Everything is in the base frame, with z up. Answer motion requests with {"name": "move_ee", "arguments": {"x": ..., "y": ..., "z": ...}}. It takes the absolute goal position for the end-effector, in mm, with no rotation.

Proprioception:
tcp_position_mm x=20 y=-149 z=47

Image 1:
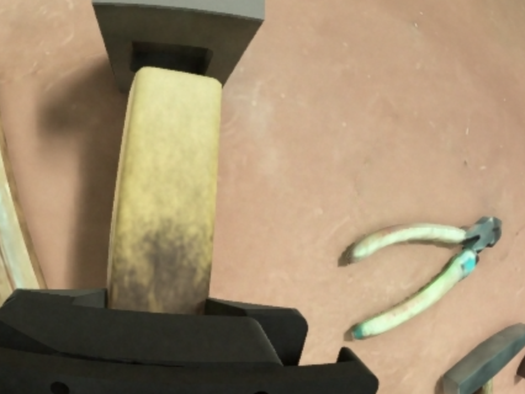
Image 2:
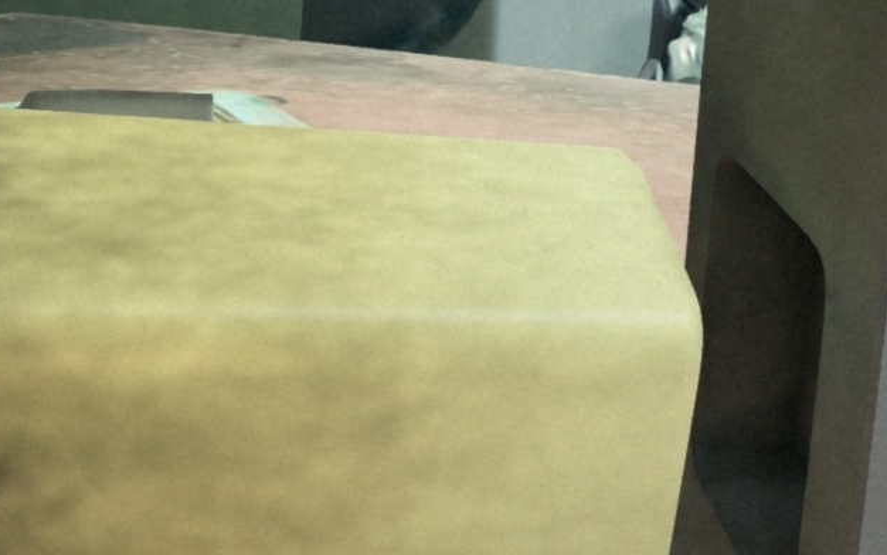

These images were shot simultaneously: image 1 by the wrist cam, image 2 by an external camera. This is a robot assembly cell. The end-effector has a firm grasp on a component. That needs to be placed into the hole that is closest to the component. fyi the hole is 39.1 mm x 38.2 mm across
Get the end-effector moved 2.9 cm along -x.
{"name": "move_ee", "arguments": {"x": -9, "y": -149, "z": 47}}
